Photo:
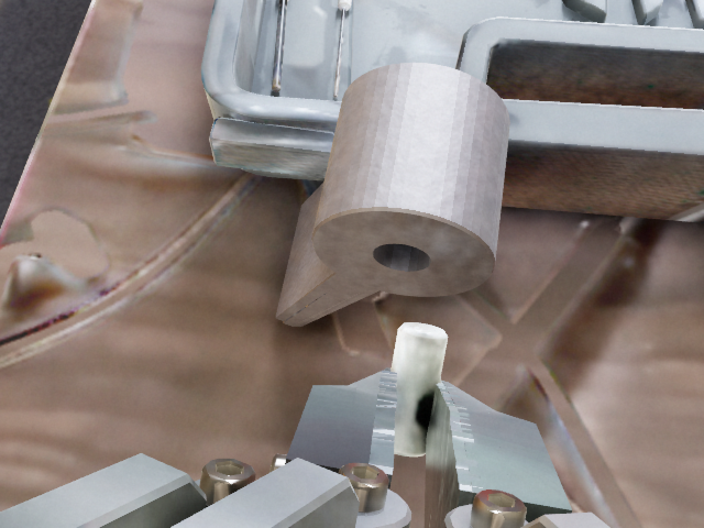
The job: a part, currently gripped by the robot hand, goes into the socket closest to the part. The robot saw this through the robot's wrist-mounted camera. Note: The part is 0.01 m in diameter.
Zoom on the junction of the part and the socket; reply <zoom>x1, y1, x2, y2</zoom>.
<zoom>290, 170, 640, 520</zoom>
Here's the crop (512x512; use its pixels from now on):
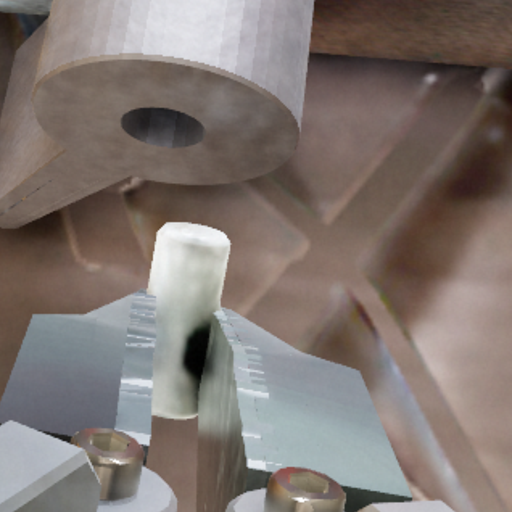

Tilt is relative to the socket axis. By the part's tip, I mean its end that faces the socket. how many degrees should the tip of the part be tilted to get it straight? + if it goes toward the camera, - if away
-34°

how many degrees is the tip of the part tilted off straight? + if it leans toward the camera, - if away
+34°

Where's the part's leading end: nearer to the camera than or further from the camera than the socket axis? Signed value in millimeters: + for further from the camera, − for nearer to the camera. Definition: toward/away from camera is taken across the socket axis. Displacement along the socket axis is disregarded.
-6.4
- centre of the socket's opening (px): [162, 128]
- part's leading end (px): [195, 230]
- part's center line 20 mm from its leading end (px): [167, 386]
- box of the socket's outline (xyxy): [120, 107, 205, 147]
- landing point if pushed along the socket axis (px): [212, 112]
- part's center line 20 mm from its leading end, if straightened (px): [172, 391]
